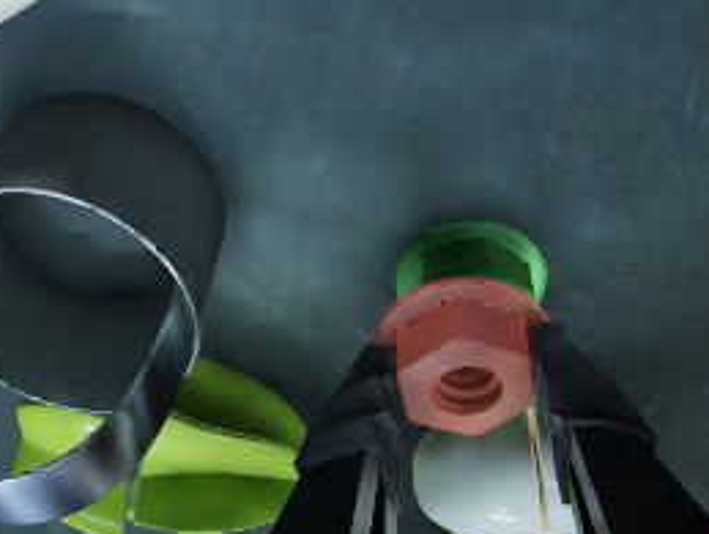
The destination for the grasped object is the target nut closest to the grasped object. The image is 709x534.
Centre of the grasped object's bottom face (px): (462, 341)
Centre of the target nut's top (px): (475, 317)
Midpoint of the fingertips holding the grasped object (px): (463, 347)
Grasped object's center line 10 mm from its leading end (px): (465, 379)
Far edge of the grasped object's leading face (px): (469, 399)
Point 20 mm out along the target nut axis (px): (484, 388)
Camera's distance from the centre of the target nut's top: 17.3 cm
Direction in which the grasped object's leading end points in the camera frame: [-0.13, -0.57, 0.81]
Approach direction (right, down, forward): [-0.13, -0.58, 0.81]
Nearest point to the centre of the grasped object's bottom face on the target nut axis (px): (481, 364)
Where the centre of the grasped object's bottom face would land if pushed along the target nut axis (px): (457, 293)

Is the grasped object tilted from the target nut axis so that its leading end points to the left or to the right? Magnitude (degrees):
0°

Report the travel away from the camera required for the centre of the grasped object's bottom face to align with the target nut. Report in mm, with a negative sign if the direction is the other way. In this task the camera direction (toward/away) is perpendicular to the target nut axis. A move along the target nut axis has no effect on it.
7

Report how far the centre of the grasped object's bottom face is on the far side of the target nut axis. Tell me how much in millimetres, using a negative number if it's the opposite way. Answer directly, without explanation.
-7

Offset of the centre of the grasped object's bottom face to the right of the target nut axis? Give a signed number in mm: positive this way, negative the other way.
-3

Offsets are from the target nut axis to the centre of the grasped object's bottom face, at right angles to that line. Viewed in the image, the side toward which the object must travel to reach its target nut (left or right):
Right

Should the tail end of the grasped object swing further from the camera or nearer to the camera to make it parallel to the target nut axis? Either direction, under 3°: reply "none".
none
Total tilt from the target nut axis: 1°
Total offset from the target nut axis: 8 mm
